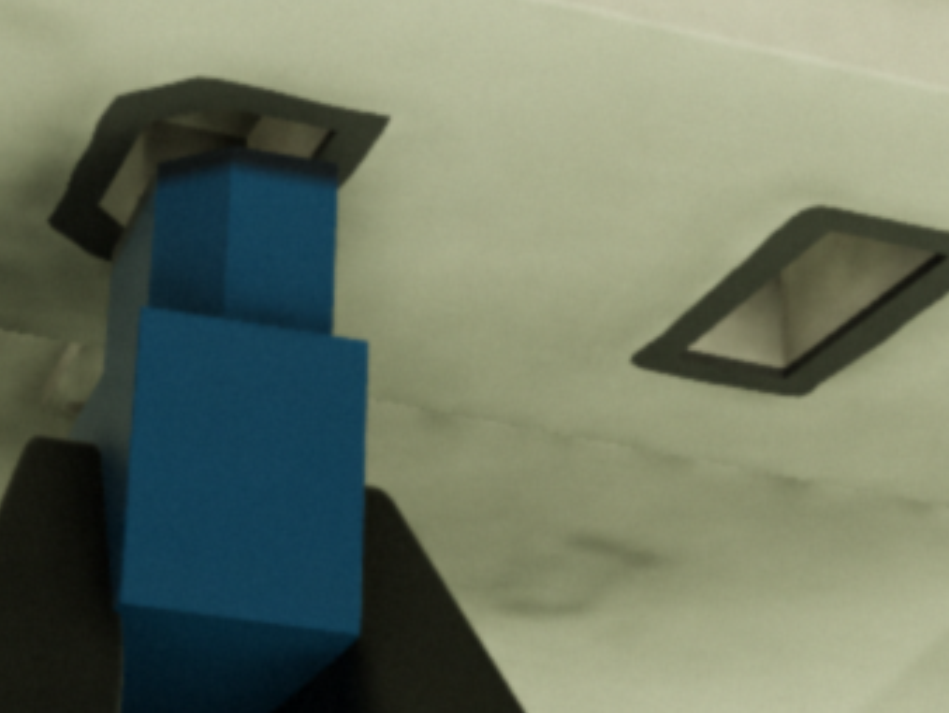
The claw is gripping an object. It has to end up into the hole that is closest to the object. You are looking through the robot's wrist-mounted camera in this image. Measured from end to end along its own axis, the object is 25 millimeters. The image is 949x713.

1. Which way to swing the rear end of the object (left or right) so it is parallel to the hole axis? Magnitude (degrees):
left, 1°

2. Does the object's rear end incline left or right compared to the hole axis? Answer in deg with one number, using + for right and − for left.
+1

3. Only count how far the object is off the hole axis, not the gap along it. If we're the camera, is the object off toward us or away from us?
toward us

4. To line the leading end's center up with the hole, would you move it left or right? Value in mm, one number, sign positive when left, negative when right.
+0.8

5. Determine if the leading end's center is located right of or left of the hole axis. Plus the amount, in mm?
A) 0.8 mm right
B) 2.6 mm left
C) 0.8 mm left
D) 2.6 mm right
A

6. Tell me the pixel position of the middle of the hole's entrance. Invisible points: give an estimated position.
(202, 186)

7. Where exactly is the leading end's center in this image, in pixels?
(214, 221)

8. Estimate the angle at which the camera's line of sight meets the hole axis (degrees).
63°

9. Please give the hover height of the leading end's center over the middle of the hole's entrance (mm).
3.1 mm

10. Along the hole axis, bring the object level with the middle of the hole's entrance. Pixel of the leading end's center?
(218, 171)
